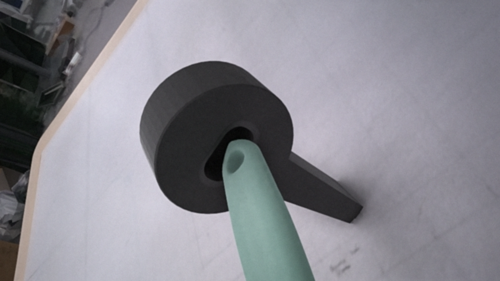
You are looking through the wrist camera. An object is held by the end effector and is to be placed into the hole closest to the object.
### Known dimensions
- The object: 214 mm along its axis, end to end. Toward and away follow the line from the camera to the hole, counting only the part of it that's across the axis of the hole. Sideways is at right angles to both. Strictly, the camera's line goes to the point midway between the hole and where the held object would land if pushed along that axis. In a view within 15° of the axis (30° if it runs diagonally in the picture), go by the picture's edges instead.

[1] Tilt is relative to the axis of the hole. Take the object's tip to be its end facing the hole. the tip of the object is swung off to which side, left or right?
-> right

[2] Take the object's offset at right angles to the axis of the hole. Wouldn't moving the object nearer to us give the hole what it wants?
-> No

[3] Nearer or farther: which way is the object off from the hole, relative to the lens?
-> Nearer

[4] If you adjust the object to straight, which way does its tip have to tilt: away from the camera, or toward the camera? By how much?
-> Away from the camera, 6 degrees

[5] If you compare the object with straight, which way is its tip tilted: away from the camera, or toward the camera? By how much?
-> Toward the camera, 6 degrees
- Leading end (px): (236, 145)
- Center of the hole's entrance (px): (229, 154)
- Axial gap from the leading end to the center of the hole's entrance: 1.4 mm
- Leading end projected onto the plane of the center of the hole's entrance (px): (234, 143)
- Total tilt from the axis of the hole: 16°
